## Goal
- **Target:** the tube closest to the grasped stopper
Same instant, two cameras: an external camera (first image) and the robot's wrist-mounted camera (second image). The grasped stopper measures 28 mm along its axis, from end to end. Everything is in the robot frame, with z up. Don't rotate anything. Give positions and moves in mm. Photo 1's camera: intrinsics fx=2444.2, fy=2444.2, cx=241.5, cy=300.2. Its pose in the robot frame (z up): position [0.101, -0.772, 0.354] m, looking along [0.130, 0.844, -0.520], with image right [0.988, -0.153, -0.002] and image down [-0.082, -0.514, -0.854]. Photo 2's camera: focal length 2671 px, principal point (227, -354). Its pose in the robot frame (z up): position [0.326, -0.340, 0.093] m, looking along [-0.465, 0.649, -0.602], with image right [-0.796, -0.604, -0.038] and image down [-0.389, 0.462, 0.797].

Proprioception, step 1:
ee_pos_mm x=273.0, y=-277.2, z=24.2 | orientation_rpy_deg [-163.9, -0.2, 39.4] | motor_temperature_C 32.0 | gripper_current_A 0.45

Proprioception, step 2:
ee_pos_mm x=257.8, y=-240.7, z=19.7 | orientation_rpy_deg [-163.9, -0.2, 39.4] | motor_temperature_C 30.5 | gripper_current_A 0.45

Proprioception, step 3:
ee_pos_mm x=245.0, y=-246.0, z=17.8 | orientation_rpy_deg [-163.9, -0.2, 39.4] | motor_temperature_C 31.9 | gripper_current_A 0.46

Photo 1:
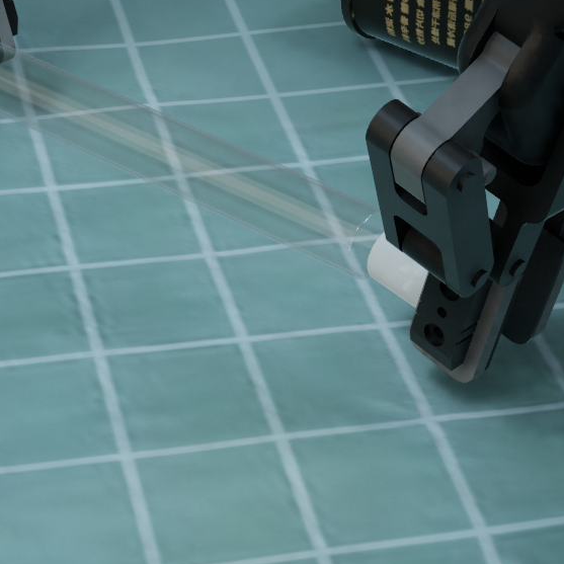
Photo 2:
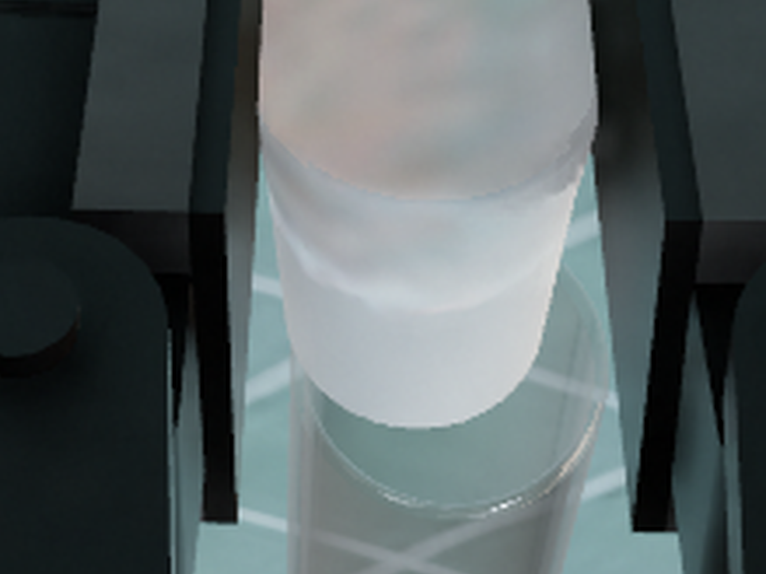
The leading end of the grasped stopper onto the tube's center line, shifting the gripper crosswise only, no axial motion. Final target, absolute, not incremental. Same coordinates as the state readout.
x=243.2, y=-247.4, z=19.6
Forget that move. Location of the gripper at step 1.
x=273.0, y=-277.2, z=24.2
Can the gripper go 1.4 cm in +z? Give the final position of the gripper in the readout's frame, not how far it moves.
x=245.0, y=-246.0, z=31.8
